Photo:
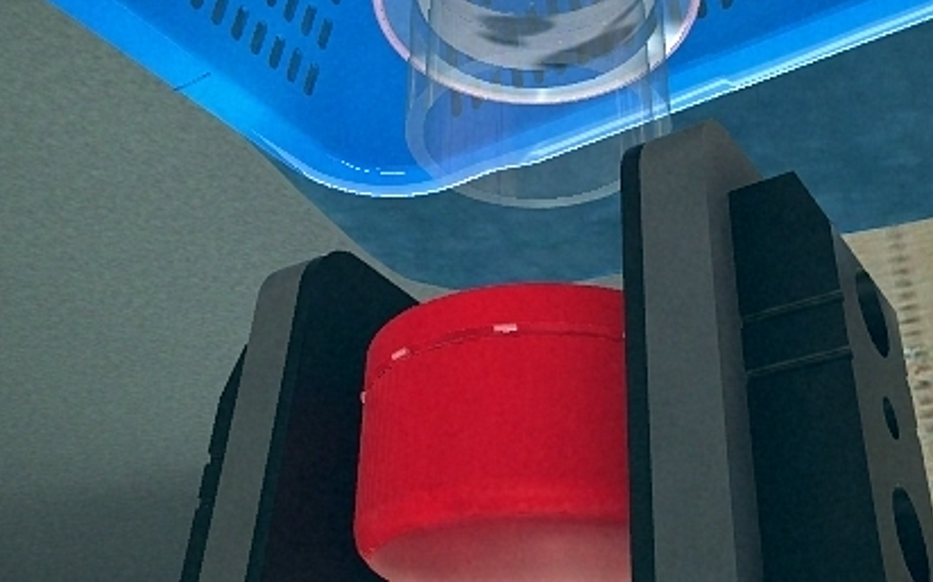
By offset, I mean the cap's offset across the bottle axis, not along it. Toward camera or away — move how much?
2.8 mm toward the camera.
